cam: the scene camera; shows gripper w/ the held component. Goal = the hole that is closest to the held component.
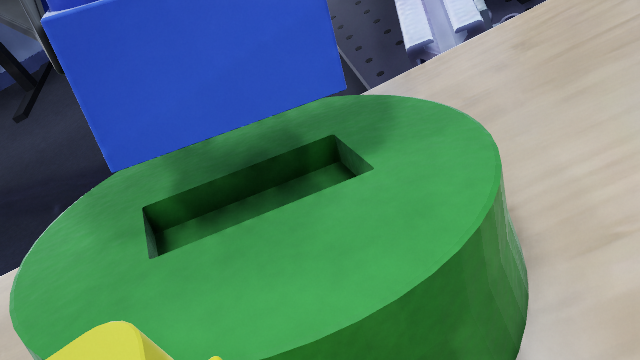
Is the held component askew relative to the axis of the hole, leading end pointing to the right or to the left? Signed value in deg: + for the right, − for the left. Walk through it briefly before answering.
Leading end at (223, 112)
20 mm back along its center line: (199, 42)
If it were straight, that would be at (198, 42)
The difference has a component of 0.7 px to the right
At about 3.86 px/mm, that's 0.7 / 3.86 = 0.2 mm
Its rear end leans asin(0.2 / 20) = 1° that way, so its leading end points to the left
=> -1

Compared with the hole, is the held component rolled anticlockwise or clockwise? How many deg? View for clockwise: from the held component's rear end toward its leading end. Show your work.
Across its leading end, its midline runs from (110, 152) to (328, 75)
Matched to the hole, that would run from (110, 152) to (327, 75)
So it's rolled about 0°
=> 0 degrees

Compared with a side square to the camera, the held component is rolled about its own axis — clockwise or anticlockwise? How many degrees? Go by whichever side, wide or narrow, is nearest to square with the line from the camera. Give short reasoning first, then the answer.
Across its leading end, its midline runs from (110, 152) to (328, 75)
Square to the camera, that would run from (110, 148) to (330, 78)
So it's rolled about 5° anticlockwise
=> anticlockwise, 5 degrees

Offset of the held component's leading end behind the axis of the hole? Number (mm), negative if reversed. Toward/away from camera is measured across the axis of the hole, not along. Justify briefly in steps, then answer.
Leading end at (223, 112), hole at (252, 189)
Gap along the axis ≈ 25.8 mm
Pushed straight in, it lands at (251, 192)
Its miss has a component of 2.5 px toward the viewer
Scale that way ≈ 1.44 px/mm
Offset = 2.5 / 1.44 = 1.7 mm
=> -1.7

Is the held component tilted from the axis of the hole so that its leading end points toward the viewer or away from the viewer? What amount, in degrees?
away, 1 degree

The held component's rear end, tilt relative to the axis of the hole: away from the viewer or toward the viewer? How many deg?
toward, 1 degree
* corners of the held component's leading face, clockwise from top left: (110, 134), (310, 64), (348, 89), (111, 174)
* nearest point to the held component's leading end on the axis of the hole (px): (224, 110)
